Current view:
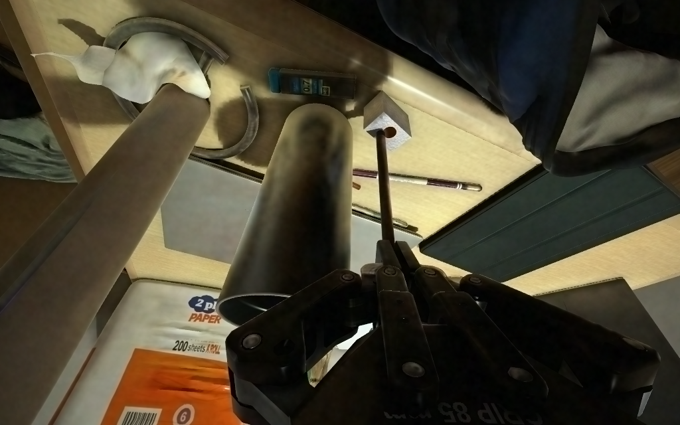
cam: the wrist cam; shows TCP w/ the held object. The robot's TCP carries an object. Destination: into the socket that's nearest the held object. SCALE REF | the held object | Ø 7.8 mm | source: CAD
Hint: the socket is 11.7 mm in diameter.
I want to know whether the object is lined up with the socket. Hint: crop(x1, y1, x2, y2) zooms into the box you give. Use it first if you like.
crop(340, 70, 440, 170)
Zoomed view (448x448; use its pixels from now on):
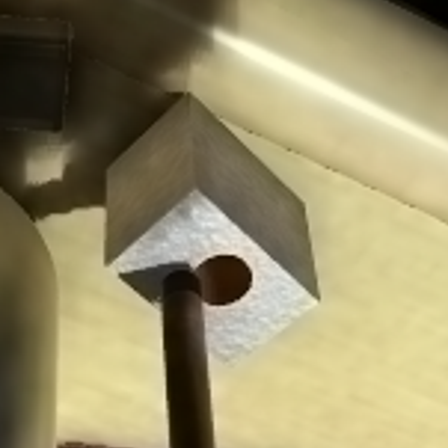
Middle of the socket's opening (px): [221, 280]
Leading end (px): [180, 283]
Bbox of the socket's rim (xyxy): [191, 254, 252, 305]
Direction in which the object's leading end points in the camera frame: [0.04, -0.82, 0.57]
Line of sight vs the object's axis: 39°
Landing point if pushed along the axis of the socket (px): [179, 277]
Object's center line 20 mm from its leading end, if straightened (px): [183, 347]

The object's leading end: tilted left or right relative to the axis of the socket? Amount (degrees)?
1° left

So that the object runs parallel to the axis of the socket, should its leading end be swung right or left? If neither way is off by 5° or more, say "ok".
ok

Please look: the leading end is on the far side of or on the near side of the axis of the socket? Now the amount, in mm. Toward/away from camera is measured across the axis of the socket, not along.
2 mm to the near side

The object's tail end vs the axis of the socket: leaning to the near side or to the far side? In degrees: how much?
4° to the far side

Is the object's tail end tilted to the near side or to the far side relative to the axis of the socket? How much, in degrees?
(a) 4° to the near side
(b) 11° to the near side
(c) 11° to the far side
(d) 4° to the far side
d
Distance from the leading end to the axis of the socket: 8 mm
